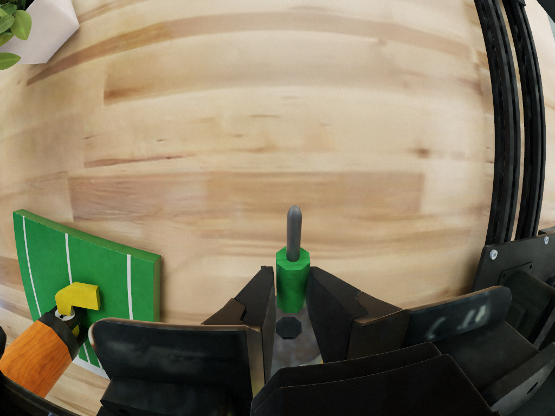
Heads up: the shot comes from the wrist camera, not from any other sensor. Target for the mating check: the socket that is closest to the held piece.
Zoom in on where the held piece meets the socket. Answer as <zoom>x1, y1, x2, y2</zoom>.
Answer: <zoom>210, 210, 360, 360</zoom>
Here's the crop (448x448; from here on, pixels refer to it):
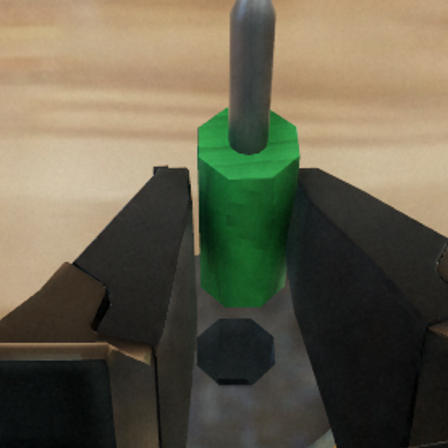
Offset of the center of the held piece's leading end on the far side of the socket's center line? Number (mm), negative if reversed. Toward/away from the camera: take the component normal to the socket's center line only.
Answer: -0.2
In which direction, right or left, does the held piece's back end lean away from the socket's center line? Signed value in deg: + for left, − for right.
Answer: 0
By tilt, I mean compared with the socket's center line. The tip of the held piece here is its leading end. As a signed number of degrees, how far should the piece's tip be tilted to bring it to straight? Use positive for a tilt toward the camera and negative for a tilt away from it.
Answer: -2°
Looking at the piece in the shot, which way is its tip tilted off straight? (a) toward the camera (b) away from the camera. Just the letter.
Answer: a
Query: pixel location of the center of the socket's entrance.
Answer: x=235, y=351
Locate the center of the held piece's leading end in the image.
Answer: x=242, y=273
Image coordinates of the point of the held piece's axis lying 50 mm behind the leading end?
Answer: x=252, y=20
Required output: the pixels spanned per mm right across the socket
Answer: 5.4
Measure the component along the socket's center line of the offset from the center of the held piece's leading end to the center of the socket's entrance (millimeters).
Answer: 28.8 mm
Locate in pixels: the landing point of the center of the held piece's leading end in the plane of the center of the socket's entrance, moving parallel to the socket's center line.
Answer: x=237, y=352
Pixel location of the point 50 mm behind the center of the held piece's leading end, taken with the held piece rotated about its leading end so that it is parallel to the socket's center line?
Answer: x=254, y=29
